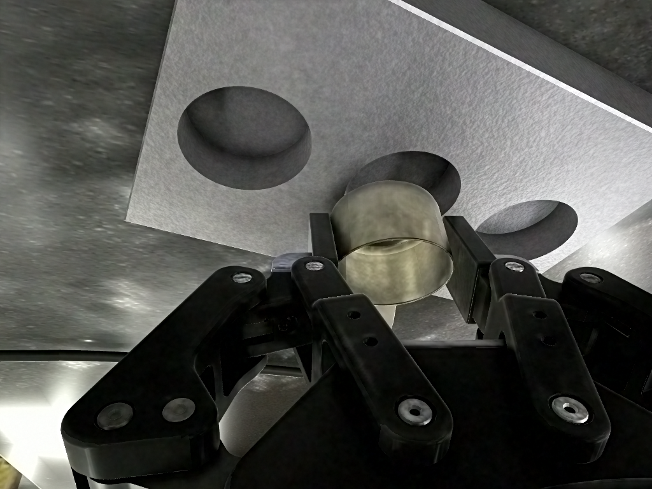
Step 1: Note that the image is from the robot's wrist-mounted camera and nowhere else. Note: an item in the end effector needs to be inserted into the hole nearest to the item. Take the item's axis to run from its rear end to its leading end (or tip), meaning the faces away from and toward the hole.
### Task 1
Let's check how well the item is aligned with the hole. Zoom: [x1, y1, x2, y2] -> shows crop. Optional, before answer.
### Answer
[230, 110, 470, 350]
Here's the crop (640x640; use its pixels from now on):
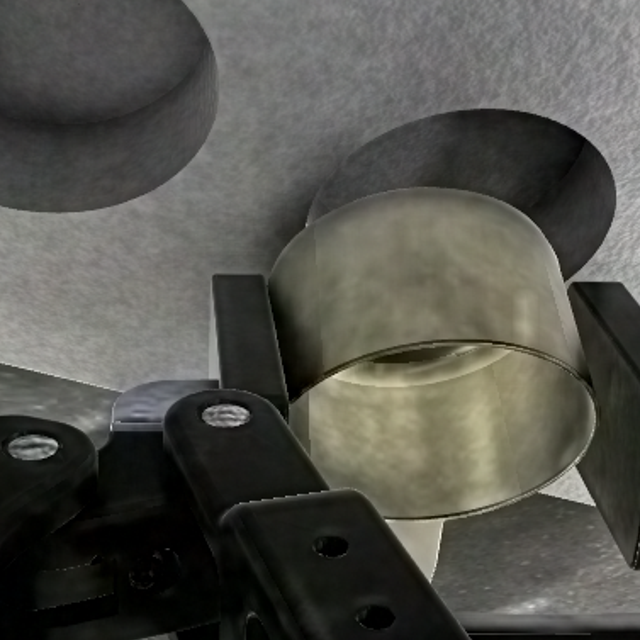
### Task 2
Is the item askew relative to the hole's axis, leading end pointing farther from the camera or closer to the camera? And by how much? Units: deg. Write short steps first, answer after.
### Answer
If it were straight, the item would be seen about 50° from end-on
It's seen about 50° from end-on
Its rear end leans 50 - 50 = 0°
So: 0°
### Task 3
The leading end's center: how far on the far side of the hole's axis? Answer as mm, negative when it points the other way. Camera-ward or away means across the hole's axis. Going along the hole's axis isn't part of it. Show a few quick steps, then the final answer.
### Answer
Leading end at (406, 272), hole at (459, 226)
Gap along the axis ≈ 3.3 mm
Pushed straight in, it lands at (404, 255)
Its miss has a component of 18.4 px farther from the camera
Scale that way ≈ 4.84 px/mm
Offset = 18.4 / 4.84 = 3.8 mm
So: +3.8
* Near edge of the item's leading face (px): (388, 182)
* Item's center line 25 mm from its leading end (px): (429, 424)
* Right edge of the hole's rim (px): (616, 197)
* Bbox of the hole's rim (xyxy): [305, 109, 616, 322]
